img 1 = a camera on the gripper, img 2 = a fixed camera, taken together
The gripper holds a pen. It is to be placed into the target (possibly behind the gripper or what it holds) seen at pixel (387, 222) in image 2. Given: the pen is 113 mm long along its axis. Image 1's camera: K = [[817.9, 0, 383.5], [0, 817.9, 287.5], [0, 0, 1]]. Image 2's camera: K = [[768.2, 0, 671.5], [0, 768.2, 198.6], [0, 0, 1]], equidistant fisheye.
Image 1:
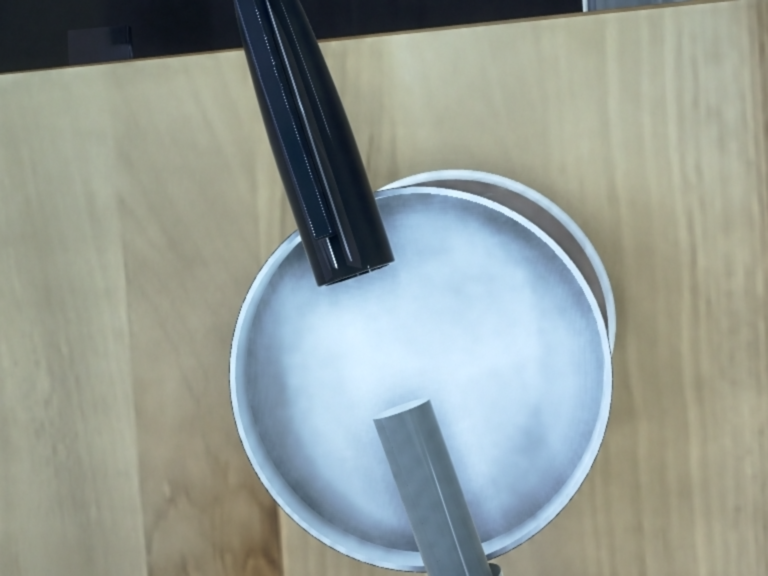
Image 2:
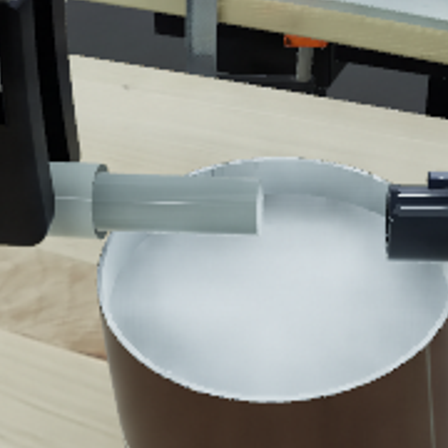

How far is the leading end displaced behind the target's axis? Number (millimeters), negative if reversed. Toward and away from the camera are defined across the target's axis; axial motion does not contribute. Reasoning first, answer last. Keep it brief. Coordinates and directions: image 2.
Image 2: leading end at (259, 207), target at (387, 222)
Image 1: leading end at (401, 408), target at (357, 275)
Let g be the gap along the axis, d the offset away from image 2's camera, and s the offset downward in image 2
s ≈ -1.8 mm
In image 2 it looks 20.6 mm out along the axis: 1.0 g + 0.05 d = 20.6
In image 1 it looks -0.1 mm across the axis (right is positive): -0.7 d + 0.72 s = -0.1
Solving: g = 20.7 mm, d = -1.7 mm
Final answer: -1.7
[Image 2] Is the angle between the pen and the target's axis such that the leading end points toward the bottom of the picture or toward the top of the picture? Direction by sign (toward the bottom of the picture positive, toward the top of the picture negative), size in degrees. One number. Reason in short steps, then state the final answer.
Leading end at (259, 207)
30 mm back along its center line: (83, 200)
If it were straight, that would be at (84, 201)
The difference has a component of 0.2 px toward the top of the picture
At about 6.46 px/mm, that's 0.2 / 6.46 = 0.0 mm
Its rear end leans asin(0.0 / 30) = 0° that way
Final answer: 0
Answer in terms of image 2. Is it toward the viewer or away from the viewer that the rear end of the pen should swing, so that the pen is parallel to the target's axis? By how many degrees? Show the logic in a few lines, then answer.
Leading end at (259, 207)
30 mm back along its center line: (83, 200)
If it were straight, that would be at (84, 201)
The difference has a component of 1.4 px toward the viewer
At about 1.99 px/mm, that's 1.4 / 1.99 = 0.7 mm
Its rear end leans asin(0.7 / 30) = 1° that way, so its leading end points away from the viewer
Final answer: Away, 1°
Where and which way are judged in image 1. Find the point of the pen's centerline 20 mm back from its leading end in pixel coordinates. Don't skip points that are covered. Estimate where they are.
(446, 537)
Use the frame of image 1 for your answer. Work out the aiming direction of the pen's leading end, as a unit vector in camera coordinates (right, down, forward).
[-0.33, -0.94, 0.03]
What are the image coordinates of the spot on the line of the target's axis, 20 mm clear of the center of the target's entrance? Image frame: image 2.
(265, 219)
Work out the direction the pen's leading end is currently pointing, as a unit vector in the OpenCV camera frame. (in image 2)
[0.90, 0.03, 0.43]
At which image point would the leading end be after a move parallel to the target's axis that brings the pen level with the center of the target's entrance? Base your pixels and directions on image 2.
(387, 211)
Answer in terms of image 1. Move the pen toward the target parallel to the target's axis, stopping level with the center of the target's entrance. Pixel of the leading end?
(356, 274)
